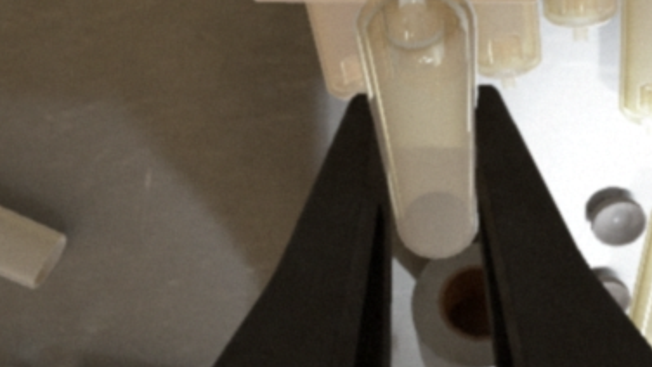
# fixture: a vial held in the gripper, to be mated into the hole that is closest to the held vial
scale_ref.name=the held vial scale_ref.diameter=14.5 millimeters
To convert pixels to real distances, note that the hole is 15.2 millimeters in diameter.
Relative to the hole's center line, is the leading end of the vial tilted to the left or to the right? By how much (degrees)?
0 degrees
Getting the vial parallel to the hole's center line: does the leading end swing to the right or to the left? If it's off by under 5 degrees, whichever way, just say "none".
none
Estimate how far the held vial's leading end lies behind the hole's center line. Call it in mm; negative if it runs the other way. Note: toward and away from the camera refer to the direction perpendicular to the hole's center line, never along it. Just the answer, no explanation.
3.2
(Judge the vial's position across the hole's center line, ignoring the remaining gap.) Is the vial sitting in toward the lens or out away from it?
out
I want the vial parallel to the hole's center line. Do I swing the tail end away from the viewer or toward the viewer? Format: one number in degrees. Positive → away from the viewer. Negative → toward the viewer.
4
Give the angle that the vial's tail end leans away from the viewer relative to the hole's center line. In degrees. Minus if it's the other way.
-4
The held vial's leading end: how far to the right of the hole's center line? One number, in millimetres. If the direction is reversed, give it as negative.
-6.8
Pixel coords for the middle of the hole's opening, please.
(479, 301)
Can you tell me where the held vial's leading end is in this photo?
(437, 222)
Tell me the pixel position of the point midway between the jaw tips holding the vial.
(426, 113)
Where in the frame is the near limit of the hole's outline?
(482, 337)
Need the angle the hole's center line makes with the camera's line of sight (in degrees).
26
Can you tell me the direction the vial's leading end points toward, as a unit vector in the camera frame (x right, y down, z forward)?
[0.10, 0.57, 0.81]
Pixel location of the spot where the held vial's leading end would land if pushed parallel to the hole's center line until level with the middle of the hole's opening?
(445, 289)
